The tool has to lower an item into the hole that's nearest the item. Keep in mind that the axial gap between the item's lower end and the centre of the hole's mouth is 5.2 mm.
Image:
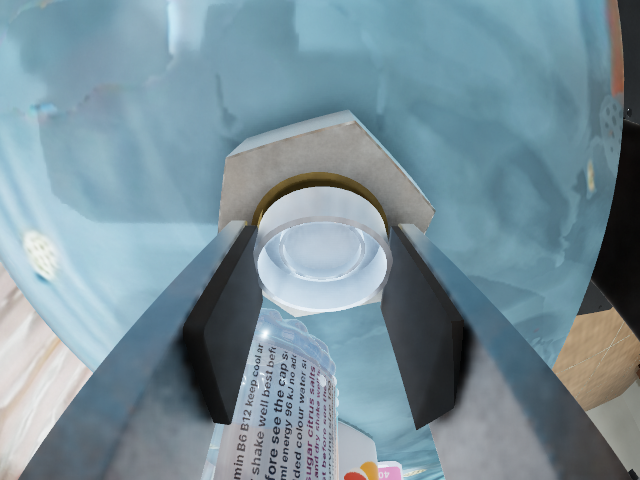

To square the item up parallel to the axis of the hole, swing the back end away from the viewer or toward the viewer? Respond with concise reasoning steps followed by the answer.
If it were straight, the item would be seen about 31° from end-on
It's seen about 42° from end-on
Its back end leans 42 - 31 = 11° away from the viewer, so its leading end points toward the viewer
Answer: Toward
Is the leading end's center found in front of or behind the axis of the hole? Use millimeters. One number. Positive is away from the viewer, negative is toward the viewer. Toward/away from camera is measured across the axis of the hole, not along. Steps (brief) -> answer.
Leading end at [321, 238], hole at [319, 238]
Gap along the axis ≈ 5.2 mm
Pushed straight in, it lands at [322, 229]
Its miss has a component of 9.3 px toward the viewer
Scale that way ≈ 3.01 px/mm
Offset = 9.3 / 3.01 = 3.1 mm
Answer: -3.1
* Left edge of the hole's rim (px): [257, 236]
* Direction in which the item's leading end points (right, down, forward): [0.00, -0.67, 0.74]
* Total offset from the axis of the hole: 3.2 mm
